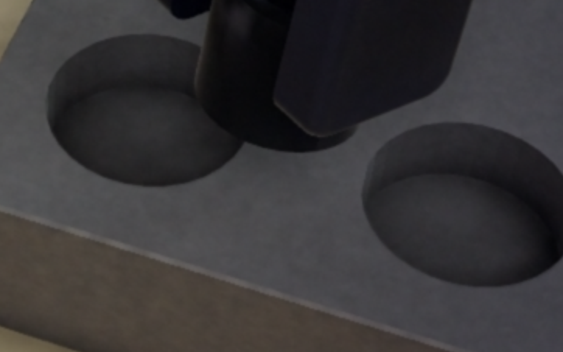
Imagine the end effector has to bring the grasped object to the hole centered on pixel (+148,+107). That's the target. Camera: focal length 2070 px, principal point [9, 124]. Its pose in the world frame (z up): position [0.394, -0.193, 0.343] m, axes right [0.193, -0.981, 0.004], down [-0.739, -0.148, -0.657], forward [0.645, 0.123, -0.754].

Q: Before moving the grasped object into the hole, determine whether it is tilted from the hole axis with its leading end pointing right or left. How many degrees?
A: left, 5°
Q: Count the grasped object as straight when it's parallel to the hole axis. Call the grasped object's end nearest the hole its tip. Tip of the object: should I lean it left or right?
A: Right.
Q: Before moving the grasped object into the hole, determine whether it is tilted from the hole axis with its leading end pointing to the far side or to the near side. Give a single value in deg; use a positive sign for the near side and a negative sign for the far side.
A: 8
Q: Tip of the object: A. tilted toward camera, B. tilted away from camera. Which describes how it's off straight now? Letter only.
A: A
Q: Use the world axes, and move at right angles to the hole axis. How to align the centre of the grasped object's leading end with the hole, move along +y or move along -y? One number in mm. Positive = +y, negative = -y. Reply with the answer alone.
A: 16.0
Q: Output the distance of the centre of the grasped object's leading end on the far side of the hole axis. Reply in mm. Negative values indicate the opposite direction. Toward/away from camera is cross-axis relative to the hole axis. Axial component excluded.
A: -7.3
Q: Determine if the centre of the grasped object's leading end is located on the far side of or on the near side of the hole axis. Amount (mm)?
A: near side, 7.3 mm
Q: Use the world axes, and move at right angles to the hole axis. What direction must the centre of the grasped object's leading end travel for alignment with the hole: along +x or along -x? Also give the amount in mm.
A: +x, 6.7 mm
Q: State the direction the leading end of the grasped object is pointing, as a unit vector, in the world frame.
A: [-0.14, 0.08, -0.99]
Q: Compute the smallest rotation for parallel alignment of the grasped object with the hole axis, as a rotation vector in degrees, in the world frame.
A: [-4, -8, 0]
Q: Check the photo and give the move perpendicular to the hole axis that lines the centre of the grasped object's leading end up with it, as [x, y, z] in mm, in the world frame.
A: [6.7, 16.0, 0.0]
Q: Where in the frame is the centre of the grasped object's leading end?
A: [279, 95]
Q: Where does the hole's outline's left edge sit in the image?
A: [46, 95]
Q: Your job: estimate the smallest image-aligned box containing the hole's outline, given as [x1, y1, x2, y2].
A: [45, 34, 251, 186]
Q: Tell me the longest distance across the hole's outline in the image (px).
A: 206 px
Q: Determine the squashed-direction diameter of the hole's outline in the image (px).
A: 151 px
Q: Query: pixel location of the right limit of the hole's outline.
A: [251, 119]
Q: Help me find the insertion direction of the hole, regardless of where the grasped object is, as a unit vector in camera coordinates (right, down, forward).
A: [0.00, 0.66, 0.75]
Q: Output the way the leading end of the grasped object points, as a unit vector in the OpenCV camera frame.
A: [-0.11, 0.74, 0.66]
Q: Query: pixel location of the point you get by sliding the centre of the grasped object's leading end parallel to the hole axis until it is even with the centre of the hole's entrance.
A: [268, 166]
